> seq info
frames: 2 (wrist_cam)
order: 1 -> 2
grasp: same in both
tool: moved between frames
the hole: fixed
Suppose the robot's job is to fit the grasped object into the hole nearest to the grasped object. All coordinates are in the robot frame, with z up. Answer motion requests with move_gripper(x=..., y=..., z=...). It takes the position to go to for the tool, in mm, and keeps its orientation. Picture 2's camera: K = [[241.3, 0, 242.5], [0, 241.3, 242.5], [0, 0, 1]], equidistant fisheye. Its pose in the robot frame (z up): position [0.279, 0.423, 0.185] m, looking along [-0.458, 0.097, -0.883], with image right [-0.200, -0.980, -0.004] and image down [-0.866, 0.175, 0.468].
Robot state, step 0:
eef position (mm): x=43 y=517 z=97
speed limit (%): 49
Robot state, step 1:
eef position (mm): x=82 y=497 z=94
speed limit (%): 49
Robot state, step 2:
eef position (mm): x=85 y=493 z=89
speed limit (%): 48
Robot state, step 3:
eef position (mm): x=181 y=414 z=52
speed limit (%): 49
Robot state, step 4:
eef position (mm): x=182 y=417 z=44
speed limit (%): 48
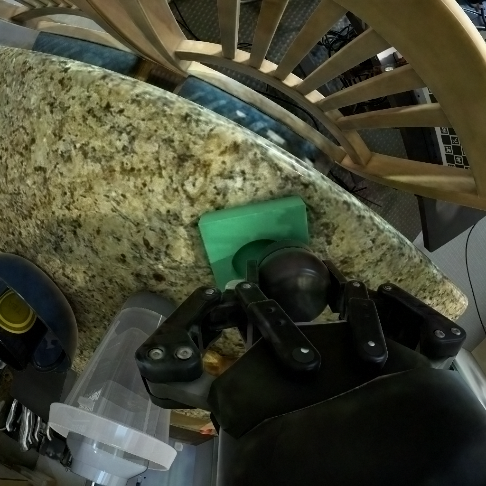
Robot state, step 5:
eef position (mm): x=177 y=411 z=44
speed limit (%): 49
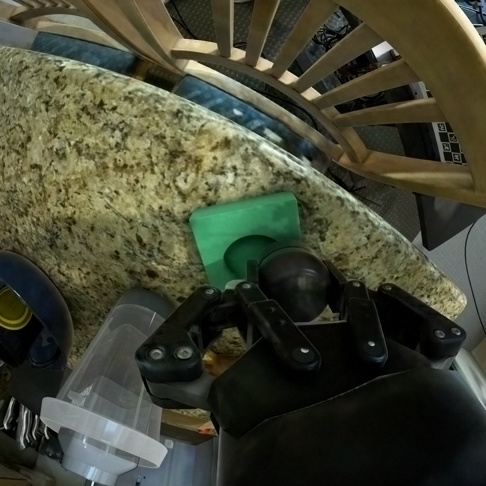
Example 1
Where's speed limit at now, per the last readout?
49%
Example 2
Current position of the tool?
x=177 y=411 z=44
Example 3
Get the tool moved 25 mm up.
move_gripper(x=177, y=411, z=69)
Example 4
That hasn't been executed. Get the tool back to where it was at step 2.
move_gripper(x=85, y=493, z=89)
